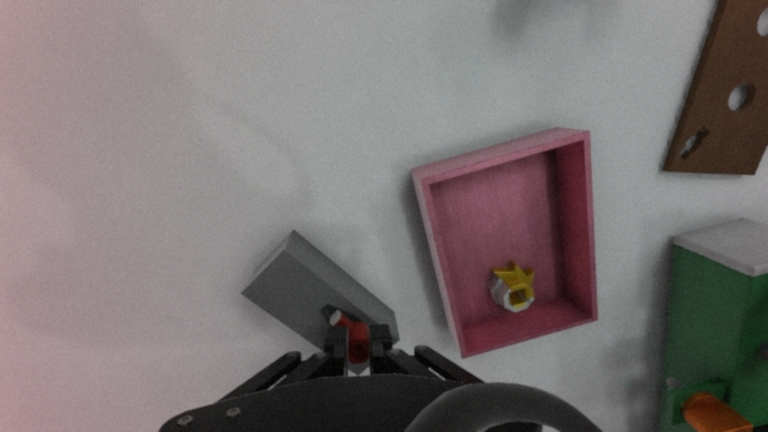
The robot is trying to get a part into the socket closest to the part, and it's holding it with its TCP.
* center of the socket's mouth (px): [340, 320]
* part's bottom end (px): [350, 327]
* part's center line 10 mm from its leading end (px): [350, 339]
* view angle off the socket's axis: 37 deg
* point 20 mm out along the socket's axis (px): [339, 350]
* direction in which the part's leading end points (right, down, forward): [-0.08, -0.19, 0.98]
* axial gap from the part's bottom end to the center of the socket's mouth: 4.4 mm
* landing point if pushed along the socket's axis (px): [350, 321]

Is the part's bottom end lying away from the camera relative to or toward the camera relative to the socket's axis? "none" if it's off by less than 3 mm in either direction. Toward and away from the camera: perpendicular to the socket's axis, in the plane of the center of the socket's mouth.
none

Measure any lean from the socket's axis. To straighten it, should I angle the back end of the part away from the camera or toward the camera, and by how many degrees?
Away from the camera, 8 degrees
